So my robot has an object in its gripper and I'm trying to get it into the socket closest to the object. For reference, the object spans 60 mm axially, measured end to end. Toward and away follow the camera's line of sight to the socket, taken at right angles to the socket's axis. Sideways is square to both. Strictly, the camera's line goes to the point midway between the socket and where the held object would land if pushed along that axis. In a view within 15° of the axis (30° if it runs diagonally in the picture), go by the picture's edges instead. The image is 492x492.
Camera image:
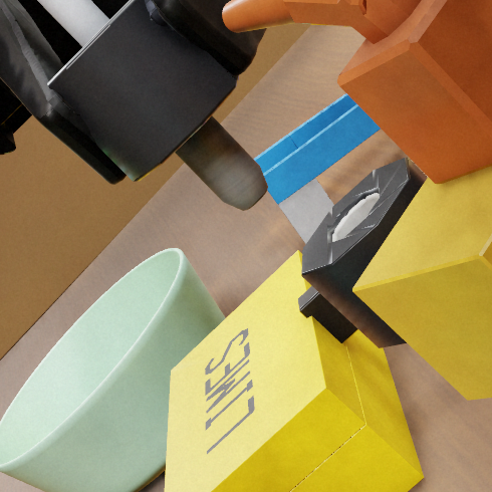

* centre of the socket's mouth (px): (353, 215)
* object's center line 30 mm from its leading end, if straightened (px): (91, 40)
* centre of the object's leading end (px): (256, 199)

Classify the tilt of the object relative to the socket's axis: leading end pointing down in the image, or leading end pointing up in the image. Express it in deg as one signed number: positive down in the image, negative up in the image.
1.9

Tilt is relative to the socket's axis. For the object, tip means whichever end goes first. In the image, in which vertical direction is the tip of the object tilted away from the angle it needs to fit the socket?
Down

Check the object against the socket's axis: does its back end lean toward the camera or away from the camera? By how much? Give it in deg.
away, 4.1°

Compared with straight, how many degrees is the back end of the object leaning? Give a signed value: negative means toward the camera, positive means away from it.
+4.1°
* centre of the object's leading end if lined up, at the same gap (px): (301, 163)

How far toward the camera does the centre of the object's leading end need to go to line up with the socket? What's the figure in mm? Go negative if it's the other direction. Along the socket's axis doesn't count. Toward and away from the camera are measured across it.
4.0
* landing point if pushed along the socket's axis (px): (308, 249)
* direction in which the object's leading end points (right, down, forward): [0.68, 0.68, 0.29]
